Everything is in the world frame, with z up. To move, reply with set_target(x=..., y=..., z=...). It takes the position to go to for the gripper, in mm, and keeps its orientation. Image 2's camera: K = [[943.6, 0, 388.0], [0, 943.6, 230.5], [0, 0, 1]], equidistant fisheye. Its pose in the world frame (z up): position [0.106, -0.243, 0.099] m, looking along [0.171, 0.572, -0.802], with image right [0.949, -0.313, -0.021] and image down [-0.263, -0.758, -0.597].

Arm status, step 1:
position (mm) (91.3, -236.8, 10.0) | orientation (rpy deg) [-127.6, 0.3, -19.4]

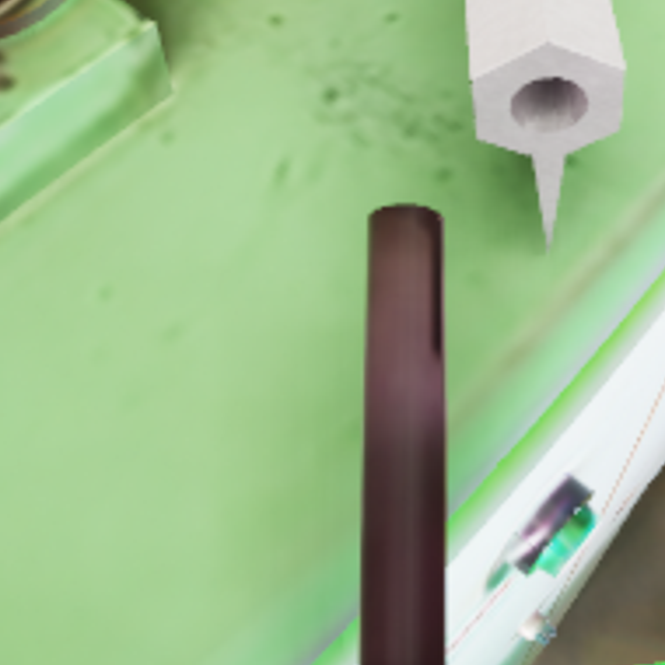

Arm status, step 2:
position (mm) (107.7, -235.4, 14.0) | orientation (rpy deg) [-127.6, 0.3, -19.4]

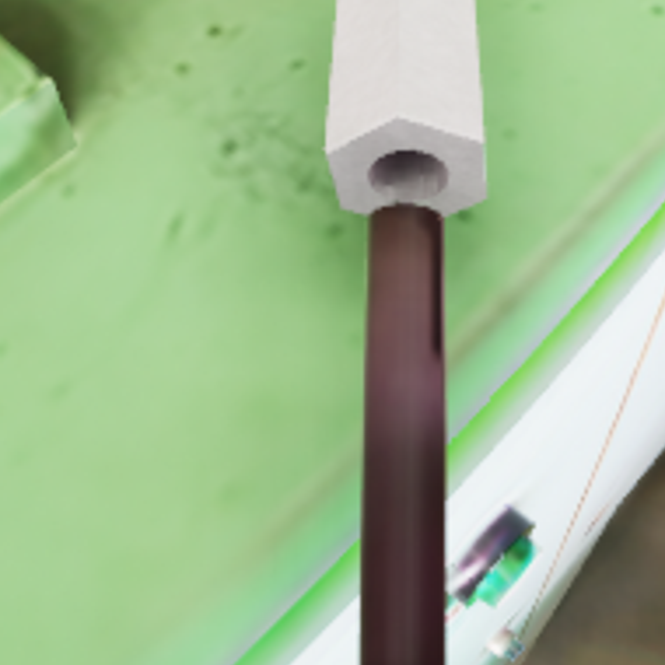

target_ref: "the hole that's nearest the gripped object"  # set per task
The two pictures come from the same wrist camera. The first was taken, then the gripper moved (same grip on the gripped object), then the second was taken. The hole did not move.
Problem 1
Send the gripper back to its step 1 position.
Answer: set_target(x=91.3, y=-236.8, z=10.0)
